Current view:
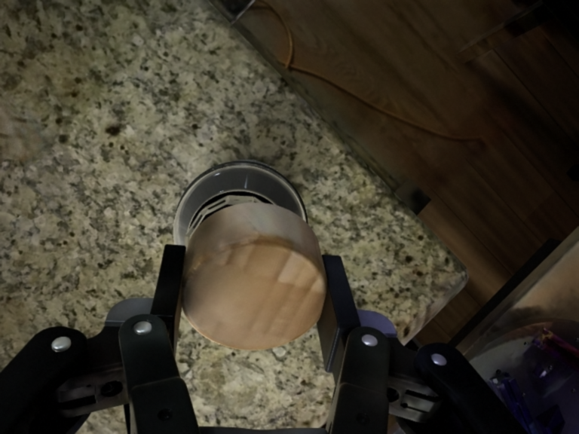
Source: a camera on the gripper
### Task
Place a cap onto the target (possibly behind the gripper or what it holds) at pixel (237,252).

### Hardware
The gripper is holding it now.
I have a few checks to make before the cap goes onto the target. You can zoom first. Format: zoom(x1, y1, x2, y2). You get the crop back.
zoom(170, 120, 390, 340)
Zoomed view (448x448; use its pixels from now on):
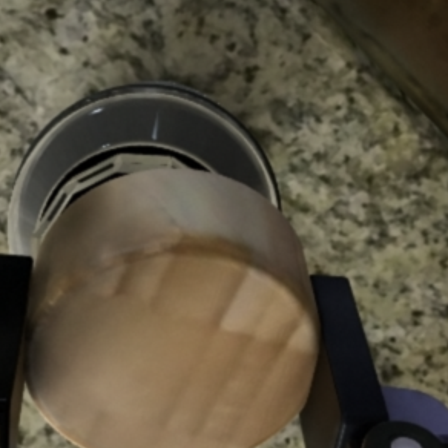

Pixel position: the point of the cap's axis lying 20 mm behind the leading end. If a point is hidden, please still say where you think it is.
(174, 356)

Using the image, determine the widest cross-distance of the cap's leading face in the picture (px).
272 px

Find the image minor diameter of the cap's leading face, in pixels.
216 px

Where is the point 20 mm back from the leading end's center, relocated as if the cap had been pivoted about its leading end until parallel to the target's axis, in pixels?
(171, 308)

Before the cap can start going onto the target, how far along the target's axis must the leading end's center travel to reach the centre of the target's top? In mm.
Can't tell exactly when looking along the axis: roughly 10 to 30 mm. A look from the side would settle it.

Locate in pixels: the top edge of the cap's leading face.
(171, 165)

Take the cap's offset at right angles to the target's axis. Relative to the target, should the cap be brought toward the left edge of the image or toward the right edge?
It should be brought toward the left edge.

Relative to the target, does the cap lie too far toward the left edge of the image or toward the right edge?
It lies too far toward the right edge.

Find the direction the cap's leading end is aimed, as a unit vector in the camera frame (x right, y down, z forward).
[-0.08, -0.54, 0.84]

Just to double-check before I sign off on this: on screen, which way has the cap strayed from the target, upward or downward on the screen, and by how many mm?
Upward, 0.7 mm

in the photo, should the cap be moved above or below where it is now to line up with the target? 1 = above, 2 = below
2

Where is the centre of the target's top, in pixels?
(137, 270)

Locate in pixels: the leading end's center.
(171, 282)

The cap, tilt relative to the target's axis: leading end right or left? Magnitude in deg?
Left, 1 degree

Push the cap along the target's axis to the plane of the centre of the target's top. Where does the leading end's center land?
(172, 266)

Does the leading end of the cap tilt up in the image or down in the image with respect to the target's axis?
Up

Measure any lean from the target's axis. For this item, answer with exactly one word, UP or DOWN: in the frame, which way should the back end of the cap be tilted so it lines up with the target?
UP
